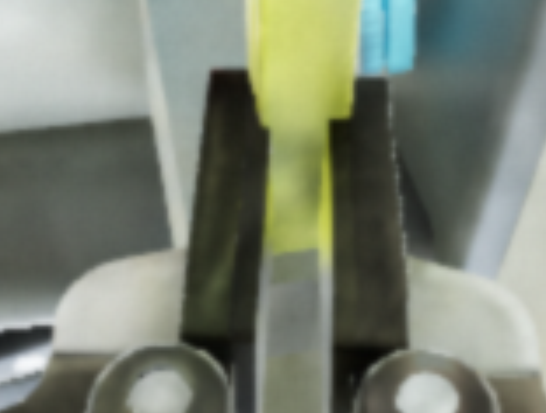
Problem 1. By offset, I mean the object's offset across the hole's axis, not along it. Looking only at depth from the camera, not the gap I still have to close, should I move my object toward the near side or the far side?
Toward the near side.

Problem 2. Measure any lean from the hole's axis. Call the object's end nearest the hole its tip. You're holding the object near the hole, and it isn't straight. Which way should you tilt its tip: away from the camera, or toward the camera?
toward

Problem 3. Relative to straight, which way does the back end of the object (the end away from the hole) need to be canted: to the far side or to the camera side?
Far side

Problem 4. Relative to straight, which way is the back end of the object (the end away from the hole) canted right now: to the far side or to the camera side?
Camera side

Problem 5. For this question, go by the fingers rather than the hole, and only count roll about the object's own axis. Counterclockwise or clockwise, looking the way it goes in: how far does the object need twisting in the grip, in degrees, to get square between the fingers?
clockwise, 12 degrees
